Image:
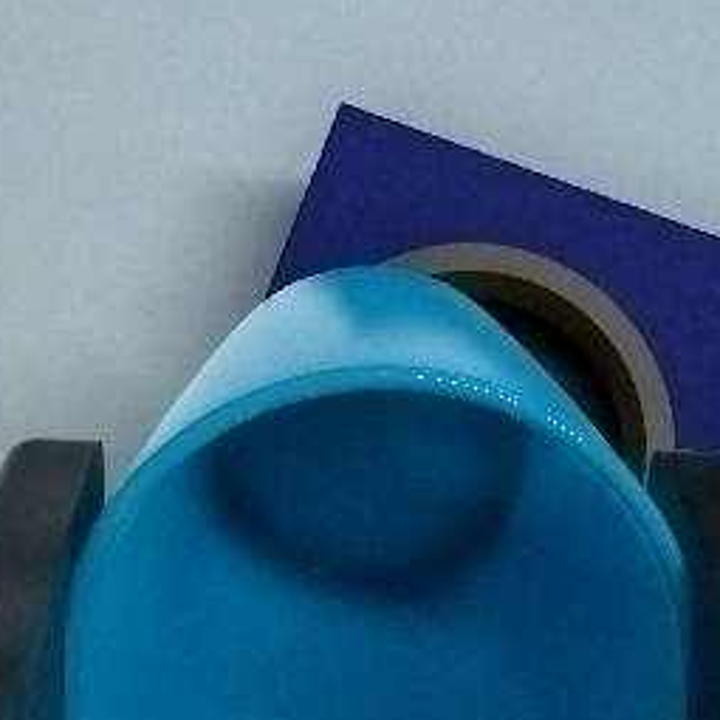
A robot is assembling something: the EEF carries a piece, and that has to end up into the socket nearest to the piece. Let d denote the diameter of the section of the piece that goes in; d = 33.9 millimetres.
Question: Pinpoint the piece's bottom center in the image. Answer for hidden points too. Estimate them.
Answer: (368, 428)

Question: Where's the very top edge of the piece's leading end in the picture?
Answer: (370, 263)

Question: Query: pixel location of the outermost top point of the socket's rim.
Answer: (470, 270)

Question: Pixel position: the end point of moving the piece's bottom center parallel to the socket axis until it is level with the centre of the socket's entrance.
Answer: (368, 443)

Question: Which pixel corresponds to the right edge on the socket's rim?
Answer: (646, 442)

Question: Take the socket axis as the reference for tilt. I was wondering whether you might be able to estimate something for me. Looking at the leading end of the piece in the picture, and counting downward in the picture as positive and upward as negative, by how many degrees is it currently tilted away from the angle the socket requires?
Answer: -23°

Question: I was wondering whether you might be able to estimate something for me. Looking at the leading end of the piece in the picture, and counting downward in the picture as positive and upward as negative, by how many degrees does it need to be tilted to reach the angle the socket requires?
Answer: +23°

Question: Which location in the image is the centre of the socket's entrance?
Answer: (472, 441)

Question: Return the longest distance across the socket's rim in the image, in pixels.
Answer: 353

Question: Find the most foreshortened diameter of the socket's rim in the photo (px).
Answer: 346

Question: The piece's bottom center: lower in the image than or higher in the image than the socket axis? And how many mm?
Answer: 0.2 mm lower
